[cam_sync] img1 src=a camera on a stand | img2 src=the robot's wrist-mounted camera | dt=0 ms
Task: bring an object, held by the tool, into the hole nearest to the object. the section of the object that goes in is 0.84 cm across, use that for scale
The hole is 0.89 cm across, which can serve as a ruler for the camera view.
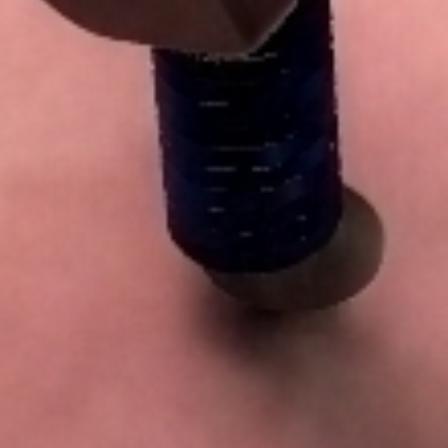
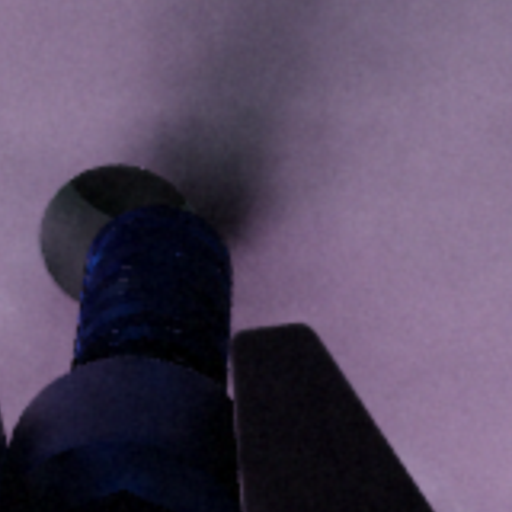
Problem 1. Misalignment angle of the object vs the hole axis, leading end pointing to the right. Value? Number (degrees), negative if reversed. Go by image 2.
-1
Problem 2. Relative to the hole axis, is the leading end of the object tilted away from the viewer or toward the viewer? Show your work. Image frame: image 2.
If it were straight, the object would be seen about 23° from end-on
It's seen about 28° from end-on
Its tail end leans 28 - 23 = 5° away from the viewer, so its leading end points toward the viewer
So: toward
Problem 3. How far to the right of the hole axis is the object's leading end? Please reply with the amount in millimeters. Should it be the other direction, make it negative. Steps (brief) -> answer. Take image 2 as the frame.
Leading end at [159, 265], hole at [119, 240]
Gap along the axis ≈ 2.9 mm
Pushed straight in, it lands at [161, 245]
Its miss has a component of 42.3 px to the right
Scale that way ≈ 17.44 px/mm
Offset = 42.3 / 17.44 = 2.4 mm
So: 2.4
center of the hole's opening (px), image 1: [290, 238]
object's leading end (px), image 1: [255, 220]
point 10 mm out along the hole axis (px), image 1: [299, 88]
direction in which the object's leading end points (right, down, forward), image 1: [0.00, 0.81, 0.58]
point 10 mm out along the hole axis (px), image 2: [107, 312]
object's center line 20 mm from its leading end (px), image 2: [137, 456]
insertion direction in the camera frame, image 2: [0.09, -0.24, 0.97]
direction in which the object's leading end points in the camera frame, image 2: [0.08, -0.32, 0.94]
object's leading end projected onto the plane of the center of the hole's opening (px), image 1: [252, 263]
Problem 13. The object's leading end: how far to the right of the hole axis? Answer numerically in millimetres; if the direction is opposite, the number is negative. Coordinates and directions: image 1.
-1.7
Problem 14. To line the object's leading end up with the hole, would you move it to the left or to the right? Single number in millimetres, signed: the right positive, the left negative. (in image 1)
1.7
